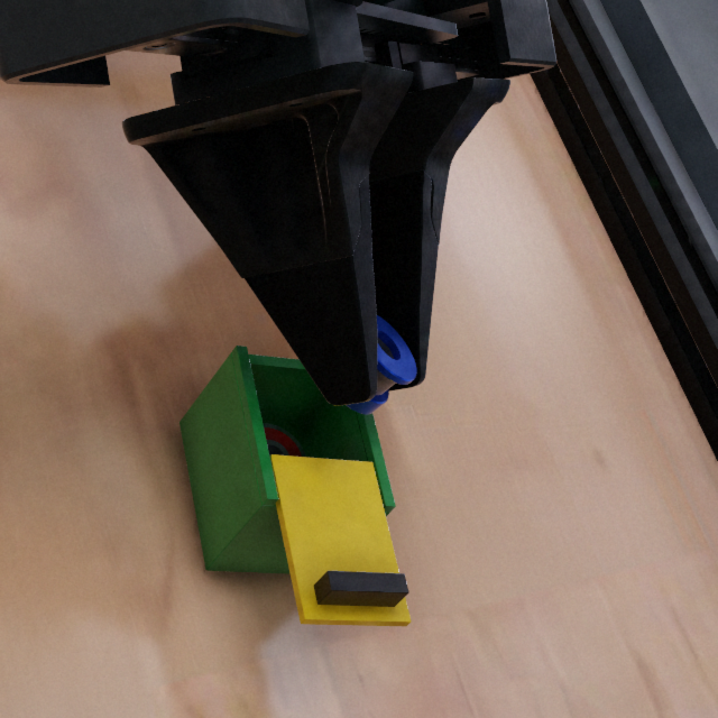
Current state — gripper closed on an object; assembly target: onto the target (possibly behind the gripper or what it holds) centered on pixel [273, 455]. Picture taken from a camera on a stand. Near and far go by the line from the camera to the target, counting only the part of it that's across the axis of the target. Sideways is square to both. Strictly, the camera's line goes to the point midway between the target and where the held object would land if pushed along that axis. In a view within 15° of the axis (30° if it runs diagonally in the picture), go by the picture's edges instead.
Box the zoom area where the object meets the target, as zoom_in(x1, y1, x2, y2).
zoom_in(210, 330, 440, 560)
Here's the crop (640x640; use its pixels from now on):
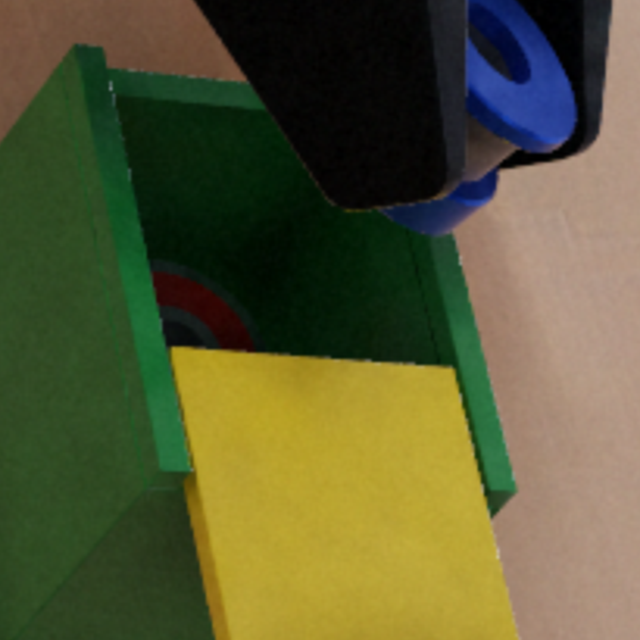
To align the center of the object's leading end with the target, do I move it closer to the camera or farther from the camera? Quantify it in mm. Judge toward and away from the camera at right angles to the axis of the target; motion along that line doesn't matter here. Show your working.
Lower end at (375, 140), target at (176, 349)
Gap along the axis ≈ 32.2 mm
Pushed straight on, it lands at (210, 336)
Its miss has a component of 32.2 px farther from the camera
Scale that way ≈ 8.5 px/mm
Offset = 32.2 / 8.5 = 3.8 mm
Answer: closer, 3.8 mm
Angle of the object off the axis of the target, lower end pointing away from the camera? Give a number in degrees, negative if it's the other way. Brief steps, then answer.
Lower end at (375, 140)
10 mm back along its center line: (460, 70)
If it were straight, that would be at (430, 74)
The difference has a component of 29.7 px farther from the camera
At about 8.41 px/mm, that's 29.7 / 8.41 = 3.5 mm
Its rear end leans asin(3.5 / 10) = 20° that way, so its lower end points closer to the camera
Answer: -20
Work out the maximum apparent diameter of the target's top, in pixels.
216 px
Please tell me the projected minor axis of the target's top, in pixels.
162 px
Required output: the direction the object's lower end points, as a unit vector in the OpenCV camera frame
[-0.71, 0.58, 0.39]
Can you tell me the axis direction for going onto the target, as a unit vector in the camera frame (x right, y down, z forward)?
[-0.46, 0.55, 0.70]
